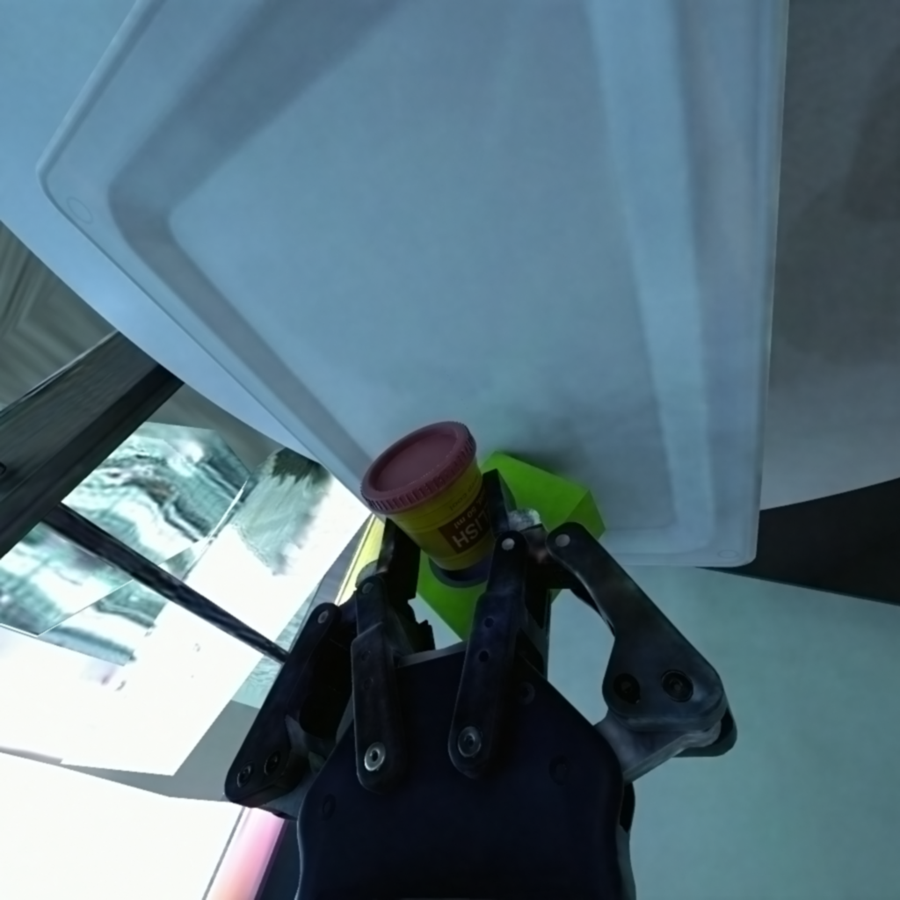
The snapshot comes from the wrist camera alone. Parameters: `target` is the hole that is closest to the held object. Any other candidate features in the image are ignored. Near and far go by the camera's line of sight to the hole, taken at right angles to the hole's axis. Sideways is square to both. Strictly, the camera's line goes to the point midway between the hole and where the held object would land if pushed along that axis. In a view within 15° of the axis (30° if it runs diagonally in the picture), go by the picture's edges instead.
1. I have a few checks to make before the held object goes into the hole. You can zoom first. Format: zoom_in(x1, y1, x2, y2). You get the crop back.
zoom_in(370, 390, 610, 630)
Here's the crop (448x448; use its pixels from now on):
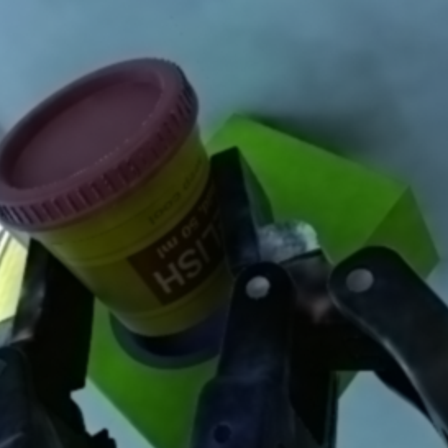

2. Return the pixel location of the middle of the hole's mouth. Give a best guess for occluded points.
(186, 283)

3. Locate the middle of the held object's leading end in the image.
(179, 277)

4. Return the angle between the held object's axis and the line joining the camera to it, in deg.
52°

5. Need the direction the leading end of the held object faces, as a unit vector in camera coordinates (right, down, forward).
[0.46, 0.77, 0.44]

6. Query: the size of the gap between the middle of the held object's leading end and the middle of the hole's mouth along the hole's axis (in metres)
0.0168 m

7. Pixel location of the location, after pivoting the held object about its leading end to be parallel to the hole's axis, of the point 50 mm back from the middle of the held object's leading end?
(76, 156)

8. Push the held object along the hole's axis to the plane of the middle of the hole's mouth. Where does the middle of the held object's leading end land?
(206, 309)

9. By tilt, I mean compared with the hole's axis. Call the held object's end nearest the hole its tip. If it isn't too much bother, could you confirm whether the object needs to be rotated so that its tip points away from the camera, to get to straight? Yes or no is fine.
Yes

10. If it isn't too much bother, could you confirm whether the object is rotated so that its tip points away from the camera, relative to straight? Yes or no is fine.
No

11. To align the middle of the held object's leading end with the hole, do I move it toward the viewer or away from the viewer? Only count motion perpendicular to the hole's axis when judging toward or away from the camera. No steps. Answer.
away

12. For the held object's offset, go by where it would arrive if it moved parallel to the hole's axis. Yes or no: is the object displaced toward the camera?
Yes

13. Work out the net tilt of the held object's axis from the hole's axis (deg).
12°
